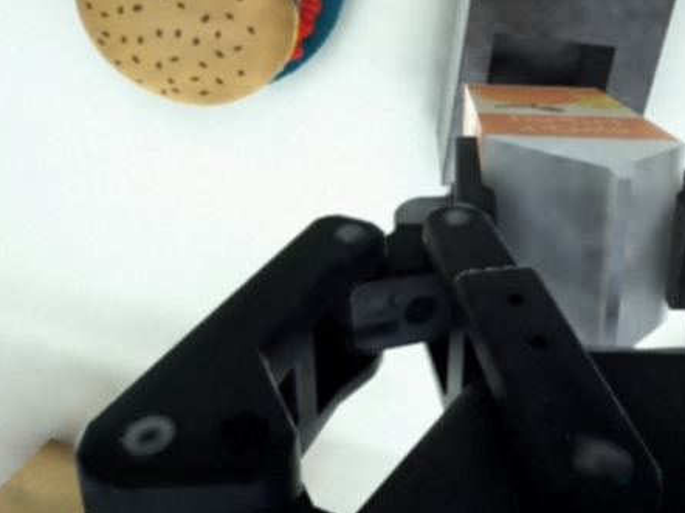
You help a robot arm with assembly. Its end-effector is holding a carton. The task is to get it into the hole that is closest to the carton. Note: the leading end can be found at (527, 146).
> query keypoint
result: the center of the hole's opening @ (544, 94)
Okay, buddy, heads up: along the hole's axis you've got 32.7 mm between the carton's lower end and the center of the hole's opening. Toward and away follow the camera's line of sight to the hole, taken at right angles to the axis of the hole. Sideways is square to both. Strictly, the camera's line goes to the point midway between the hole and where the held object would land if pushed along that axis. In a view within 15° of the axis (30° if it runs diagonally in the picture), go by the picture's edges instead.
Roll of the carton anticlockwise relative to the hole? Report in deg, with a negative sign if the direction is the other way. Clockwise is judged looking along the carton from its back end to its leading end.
5
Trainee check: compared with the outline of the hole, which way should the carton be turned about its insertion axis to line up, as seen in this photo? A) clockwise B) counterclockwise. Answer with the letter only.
A
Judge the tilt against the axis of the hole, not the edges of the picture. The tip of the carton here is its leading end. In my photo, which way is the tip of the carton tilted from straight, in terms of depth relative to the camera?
Away from the camera
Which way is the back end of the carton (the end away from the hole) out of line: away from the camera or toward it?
Toward it
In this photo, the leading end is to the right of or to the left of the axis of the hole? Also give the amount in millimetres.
11.3 mm left
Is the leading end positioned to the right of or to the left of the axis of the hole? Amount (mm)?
11.3 mm left
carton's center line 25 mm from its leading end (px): (540, 166)
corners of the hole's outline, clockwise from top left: (494, 32), (616, 47), (590, 152), (476, 140)
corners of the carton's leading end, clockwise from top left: (465, 83), (597, 88), (587, 207), (460, 203)
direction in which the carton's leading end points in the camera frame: [0.00, -0.21, 0.98]
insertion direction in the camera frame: [-0.04, -0.43, 0.90]
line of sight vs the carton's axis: 14°
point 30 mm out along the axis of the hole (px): (562, 131)
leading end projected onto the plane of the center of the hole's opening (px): (512, 105)
